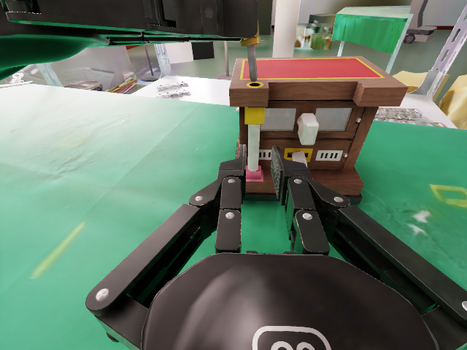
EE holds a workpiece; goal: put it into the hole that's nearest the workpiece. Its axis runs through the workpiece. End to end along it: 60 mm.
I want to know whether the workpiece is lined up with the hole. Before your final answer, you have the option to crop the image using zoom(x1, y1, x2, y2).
zoom(200, 10, 300, 110)
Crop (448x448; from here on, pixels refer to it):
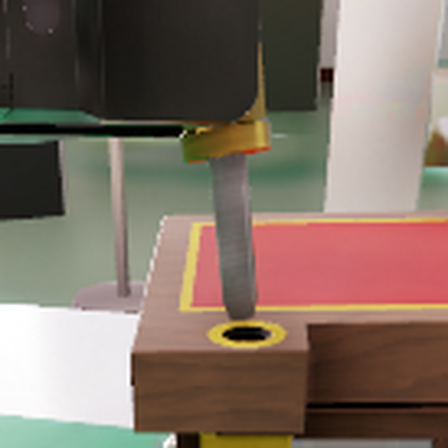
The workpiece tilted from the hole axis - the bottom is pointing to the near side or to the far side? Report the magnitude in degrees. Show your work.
If it were straight, the workpiece would be seen about 72° from end-on
It's seen about 84° from end-on
Its rear end leans 84 - 72 = 12° to the far side, so its bottom points to the near side
=> 12° to the near side
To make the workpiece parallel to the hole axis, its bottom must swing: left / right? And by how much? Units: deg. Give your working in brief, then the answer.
Bottom at [242, 319]
20 mm back along its center line: [229, 185]
If it were straight, that would be at [245, 186]
The difference has a component of 16.1 px left
At about 6.34 px/mm, that's 16.1 / 6.34 = 2.5 mm
Its rear end leans asin(2.5 / 20) = 7° that way, so its bottom points right
=> 7° left
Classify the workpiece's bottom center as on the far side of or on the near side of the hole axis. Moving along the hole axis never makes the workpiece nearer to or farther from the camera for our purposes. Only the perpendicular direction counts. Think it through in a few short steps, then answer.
Bottom at [242, 319], hole at [246, 334]
Gap along the axis ≈ 1.0 mm
Pushed straight in, it lands at [241, 325]
Its miss has a component of 8.7 px to the far side
Scale that way ≈ 2.02 px/mm
Offset = 8.7 / 2.02 = 4.3 mm
=> Far side
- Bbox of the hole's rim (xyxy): [225, 326, 268, 341]
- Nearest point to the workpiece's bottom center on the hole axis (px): [247, 327]
